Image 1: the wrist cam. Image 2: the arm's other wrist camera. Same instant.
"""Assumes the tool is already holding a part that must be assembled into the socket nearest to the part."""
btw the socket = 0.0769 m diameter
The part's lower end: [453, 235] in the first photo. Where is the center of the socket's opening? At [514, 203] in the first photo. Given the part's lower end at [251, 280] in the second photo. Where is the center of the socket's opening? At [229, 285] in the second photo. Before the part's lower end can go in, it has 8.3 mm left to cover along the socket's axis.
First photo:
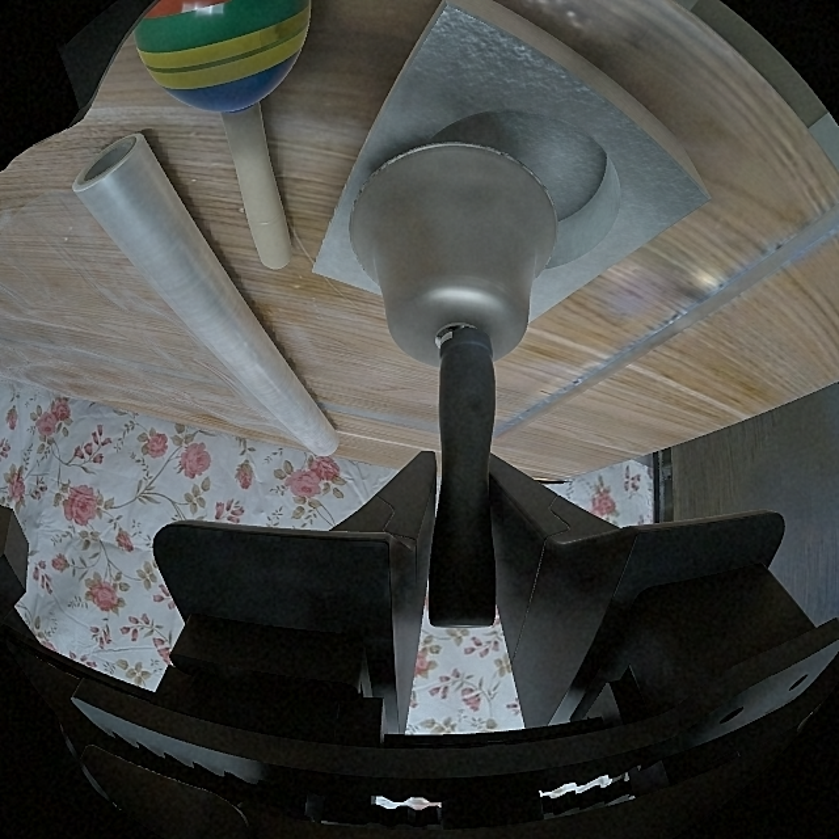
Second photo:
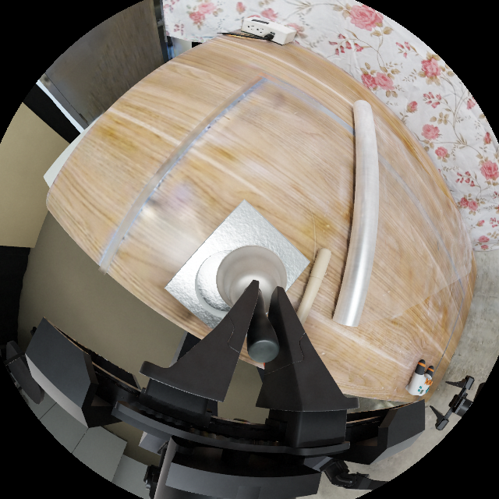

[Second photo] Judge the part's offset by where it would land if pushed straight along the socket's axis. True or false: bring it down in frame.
True

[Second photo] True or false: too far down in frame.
False

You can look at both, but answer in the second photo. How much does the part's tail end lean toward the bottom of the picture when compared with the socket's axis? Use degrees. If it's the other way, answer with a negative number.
+7

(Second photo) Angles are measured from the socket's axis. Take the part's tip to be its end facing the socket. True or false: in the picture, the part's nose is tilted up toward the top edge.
True

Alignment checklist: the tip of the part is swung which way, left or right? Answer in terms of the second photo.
right

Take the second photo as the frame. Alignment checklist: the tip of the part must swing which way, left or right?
left
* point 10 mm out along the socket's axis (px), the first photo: [515, 220]
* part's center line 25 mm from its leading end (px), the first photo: [456, 279]
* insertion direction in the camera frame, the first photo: [0.12, -0.93, 0.34]
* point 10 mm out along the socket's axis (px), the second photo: [230, 286]
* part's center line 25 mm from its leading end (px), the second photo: [252, 286]
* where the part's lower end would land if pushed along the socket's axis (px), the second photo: [250, 279]
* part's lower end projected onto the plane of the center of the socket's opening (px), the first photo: [455, 220]
